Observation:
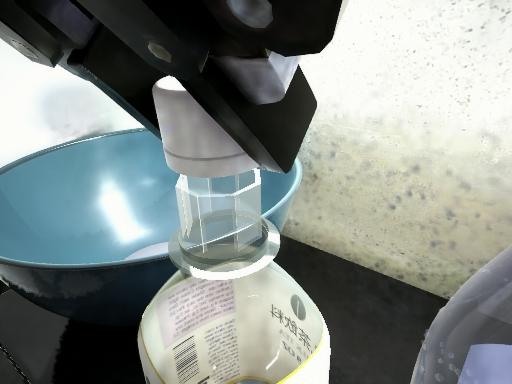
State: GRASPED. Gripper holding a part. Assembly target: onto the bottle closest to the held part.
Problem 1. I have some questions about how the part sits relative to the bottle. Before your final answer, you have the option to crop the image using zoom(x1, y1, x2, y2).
zoom(150, 70, 310, 230)
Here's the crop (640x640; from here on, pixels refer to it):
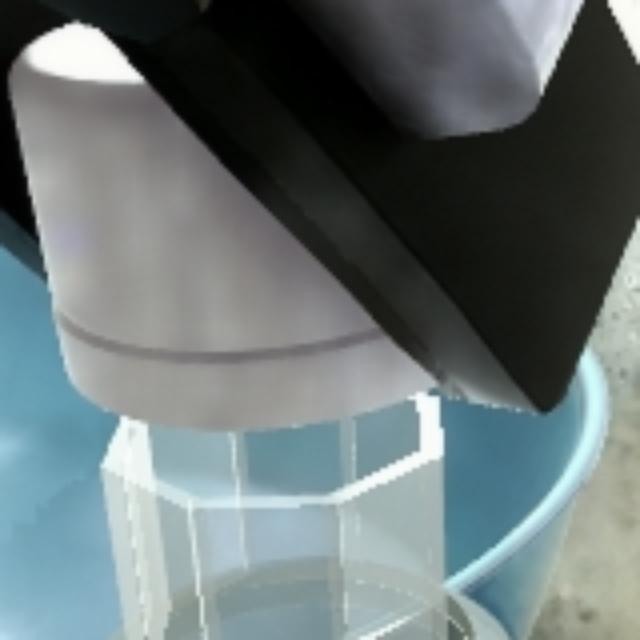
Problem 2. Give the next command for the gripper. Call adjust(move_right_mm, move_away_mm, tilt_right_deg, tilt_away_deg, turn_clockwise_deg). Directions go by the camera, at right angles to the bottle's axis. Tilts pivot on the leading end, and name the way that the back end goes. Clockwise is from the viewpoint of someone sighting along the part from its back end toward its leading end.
adjust(-1.2, -1.5, 4, 3, 0)
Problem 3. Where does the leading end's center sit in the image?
(287, 330)
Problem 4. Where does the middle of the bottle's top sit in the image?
(276, 430)
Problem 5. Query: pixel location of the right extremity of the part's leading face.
(502, 303)
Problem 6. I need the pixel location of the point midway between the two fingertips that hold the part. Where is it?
(357, 230)
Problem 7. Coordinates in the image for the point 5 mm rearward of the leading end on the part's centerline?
(276, 260)
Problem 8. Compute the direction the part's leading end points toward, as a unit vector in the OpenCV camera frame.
[0.08, 0.86, 0.50]
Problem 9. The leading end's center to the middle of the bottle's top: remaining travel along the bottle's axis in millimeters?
7 mm
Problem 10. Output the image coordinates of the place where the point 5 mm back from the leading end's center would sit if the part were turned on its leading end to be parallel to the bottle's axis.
(281, 258)
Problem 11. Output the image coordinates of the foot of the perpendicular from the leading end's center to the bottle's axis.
(269, 340)
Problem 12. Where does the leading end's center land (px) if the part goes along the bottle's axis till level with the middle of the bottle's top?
(293, 420)
